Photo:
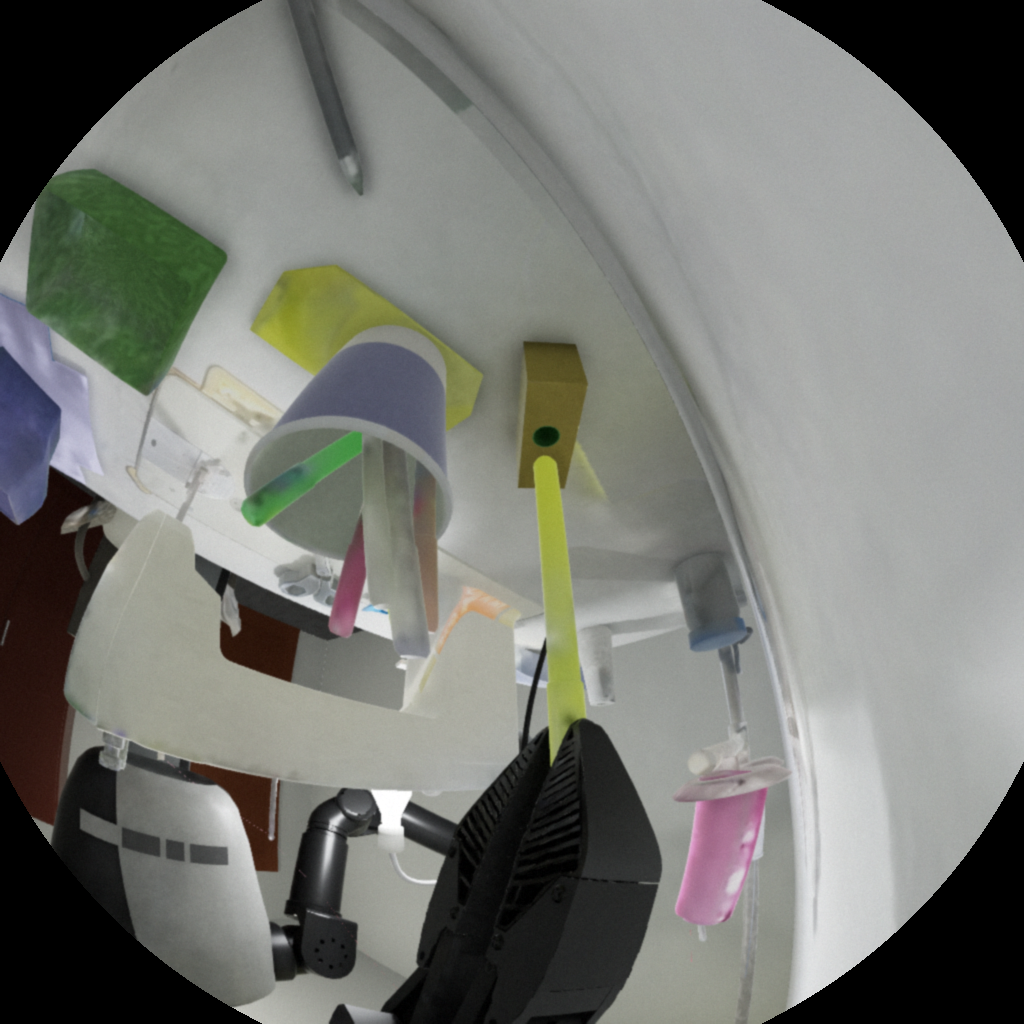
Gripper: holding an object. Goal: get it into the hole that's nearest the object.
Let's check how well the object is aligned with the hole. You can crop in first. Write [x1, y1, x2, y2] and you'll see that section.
[440, 380, 620, 560]
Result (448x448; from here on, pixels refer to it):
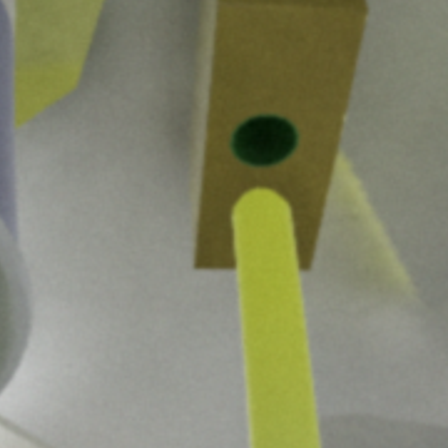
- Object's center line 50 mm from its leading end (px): (282, 430)
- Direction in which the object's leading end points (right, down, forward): [-0.02, -0.80, 0.60]
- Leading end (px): (259, 202)
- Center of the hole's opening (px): (264, 141)

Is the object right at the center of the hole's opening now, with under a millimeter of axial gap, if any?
No

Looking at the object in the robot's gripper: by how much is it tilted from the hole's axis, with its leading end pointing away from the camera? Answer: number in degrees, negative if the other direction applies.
1
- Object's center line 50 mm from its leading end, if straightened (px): (283, 431)

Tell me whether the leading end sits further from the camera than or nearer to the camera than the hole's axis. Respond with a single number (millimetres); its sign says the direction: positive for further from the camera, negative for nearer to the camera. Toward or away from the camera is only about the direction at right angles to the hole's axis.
-4

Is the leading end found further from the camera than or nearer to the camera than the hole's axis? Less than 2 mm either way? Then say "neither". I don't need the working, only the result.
Nearer

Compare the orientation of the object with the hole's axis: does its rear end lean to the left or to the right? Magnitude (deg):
0 degrees

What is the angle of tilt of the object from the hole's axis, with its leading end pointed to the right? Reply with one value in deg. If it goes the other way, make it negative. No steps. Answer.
0

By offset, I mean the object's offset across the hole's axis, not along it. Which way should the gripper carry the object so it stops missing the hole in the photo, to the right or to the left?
It should carry it to the right.

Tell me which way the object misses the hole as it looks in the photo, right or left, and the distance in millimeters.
Left, 2 millimeters
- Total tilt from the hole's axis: 1 degree
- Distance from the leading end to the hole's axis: 5 mm
